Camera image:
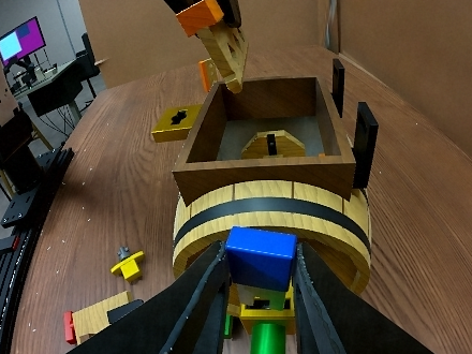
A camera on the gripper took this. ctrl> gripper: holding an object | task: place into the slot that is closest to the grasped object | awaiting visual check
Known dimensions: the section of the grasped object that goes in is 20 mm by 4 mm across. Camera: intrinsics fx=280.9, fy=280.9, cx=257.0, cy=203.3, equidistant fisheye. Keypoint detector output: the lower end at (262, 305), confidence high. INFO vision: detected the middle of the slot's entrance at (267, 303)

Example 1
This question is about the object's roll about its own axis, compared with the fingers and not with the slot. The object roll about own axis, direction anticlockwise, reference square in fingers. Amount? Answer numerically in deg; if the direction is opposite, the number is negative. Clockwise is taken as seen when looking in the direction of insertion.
-10
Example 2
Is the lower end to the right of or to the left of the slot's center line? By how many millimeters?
Left, 3 mm
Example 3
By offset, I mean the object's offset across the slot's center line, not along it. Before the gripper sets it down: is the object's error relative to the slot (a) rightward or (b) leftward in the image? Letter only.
b
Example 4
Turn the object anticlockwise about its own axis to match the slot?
Yes
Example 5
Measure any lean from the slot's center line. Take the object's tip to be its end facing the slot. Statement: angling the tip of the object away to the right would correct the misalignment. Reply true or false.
true
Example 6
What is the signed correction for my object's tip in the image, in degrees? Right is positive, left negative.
5°
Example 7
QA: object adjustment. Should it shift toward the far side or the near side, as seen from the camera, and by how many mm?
Far side, 3 mm
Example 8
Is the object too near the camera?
Yes
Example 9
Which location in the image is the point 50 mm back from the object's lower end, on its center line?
(261, 242)
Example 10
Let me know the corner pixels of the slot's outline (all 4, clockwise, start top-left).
(246, 298), (289, 298), (289, 308), (245, 308)
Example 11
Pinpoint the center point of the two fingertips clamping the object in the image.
(262, 256)
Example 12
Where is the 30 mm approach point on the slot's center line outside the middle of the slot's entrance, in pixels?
(262, 274)
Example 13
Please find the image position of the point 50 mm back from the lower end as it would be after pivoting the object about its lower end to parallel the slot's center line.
(247, 244)
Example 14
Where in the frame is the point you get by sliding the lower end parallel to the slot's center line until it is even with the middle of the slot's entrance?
(263, 310)
